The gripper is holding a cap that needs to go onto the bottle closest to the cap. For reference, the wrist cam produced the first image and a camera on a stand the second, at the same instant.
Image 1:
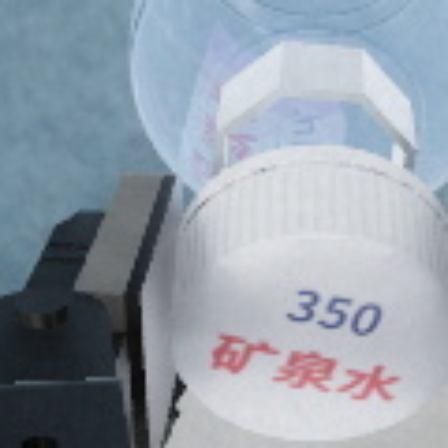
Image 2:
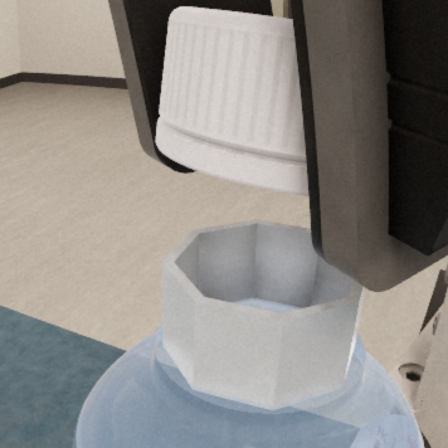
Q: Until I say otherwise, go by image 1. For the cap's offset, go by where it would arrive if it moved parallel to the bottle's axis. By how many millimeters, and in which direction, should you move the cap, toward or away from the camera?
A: 2.3 mm toward the camera
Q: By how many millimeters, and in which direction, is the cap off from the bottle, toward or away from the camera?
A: 2.3 mm away from the camera
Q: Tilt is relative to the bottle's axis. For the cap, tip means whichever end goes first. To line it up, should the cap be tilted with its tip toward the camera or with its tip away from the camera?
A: Tilt it 7° with its tip away from the camera.
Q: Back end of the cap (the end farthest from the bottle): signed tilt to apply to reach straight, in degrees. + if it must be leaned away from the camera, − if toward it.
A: -7°
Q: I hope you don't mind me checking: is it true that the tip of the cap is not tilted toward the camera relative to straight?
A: No
